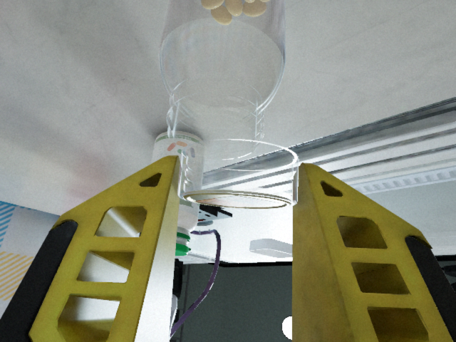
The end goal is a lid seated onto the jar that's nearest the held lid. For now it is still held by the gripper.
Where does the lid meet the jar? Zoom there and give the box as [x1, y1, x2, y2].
[90, 30, 370, 310]
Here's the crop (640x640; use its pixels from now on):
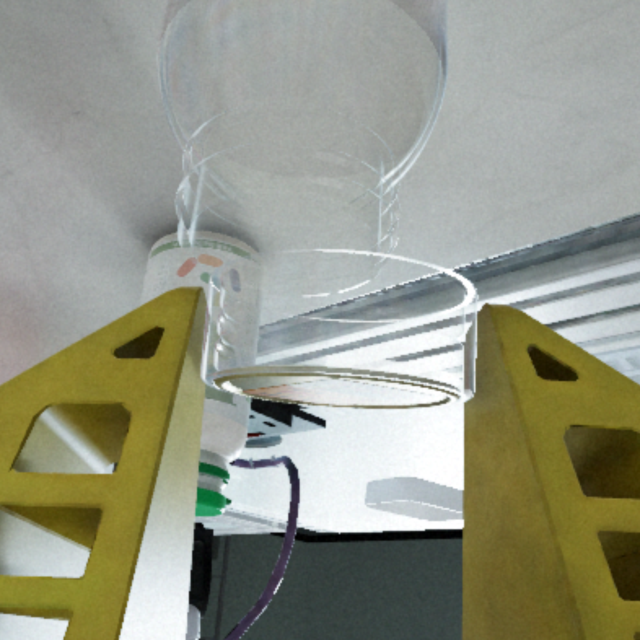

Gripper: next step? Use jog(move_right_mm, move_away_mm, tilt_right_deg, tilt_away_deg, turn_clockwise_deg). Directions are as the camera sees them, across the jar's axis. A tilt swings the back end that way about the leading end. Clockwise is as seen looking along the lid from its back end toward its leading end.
jog(-9.2, 3.2, -1, -11, 0)

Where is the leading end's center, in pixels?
x=342, y=291

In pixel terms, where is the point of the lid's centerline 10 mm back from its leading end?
x=338, y=358

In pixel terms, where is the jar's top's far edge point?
x=284, y=297

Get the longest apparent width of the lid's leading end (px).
268 px

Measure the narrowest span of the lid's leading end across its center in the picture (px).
73 px

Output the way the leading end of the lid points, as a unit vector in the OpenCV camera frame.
[0.07, -0.97, 0.22]

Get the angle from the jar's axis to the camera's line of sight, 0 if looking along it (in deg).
61°

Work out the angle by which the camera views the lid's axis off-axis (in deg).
75°

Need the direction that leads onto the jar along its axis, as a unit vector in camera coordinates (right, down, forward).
[0.07, -0.91, 0.40]

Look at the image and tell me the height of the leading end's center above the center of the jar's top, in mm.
7.9 mm

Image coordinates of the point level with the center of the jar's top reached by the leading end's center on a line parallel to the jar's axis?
x=345, y=245

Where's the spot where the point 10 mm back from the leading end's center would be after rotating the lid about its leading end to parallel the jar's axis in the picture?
x=338, y=355
